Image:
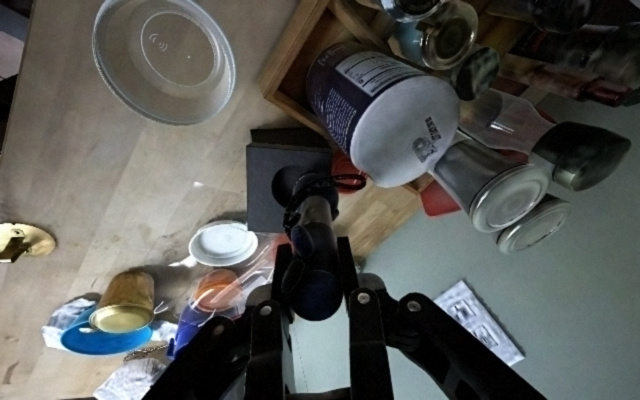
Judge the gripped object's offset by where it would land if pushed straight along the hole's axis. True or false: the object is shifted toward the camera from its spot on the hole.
True
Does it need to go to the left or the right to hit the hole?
left
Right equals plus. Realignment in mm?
-20.9 mm
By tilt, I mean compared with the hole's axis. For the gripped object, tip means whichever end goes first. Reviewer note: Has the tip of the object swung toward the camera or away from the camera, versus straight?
The tip has swung 2° toward the camera.
